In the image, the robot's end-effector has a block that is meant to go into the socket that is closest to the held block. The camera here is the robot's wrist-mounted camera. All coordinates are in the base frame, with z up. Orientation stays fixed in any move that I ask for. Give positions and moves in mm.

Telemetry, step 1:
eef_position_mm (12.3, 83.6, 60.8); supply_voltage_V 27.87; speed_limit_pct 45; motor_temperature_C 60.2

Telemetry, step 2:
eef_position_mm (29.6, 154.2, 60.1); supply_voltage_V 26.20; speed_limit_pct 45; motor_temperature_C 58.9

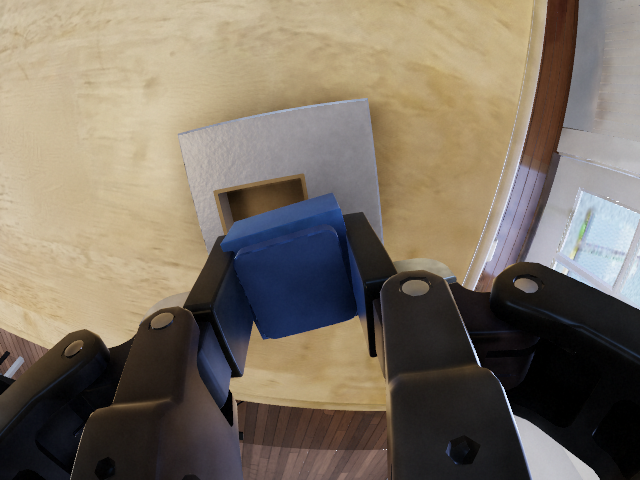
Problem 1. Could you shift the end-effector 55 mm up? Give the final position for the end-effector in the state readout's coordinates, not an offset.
(29.6, 154.2, 115.1)

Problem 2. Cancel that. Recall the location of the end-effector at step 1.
(12.3, 83.6, 60.8)
